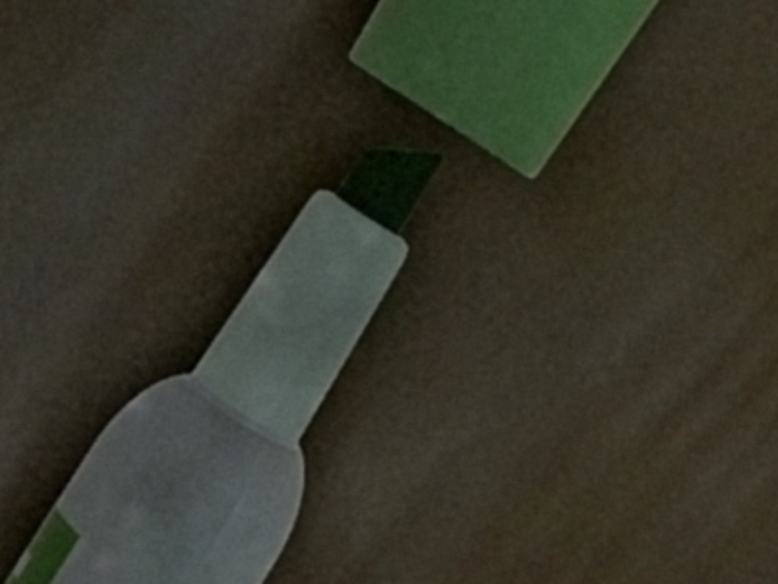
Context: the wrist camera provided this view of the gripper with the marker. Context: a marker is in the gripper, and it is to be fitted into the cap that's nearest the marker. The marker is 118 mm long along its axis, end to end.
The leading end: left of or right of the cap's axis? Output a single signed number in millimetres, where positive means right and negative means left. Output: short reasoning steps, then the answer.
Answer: Leading end at (426, 143), cap at (440, 119)
Gap along the axis ≈ 2.0 mm
Pushed straight in, it lands at (441, 119)
Its miss has a component of 1.0 px right
Scale that way ≈ 14.16 px/mm
Offset = 1.0 / 14.16 = 0.1 mm
Final answer: +0.1
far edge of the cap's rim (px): (440, 119)
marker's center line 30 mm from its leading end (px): (204, 492)
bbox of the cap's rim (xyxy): [360, 66, 519, 171]
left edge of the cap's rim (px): (360, 66)
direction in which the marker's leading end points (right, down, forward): [0.53, -0.82, -0.22]
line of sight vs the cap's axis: 90°
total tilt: 1°
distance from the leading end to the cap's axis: 2.1 mm
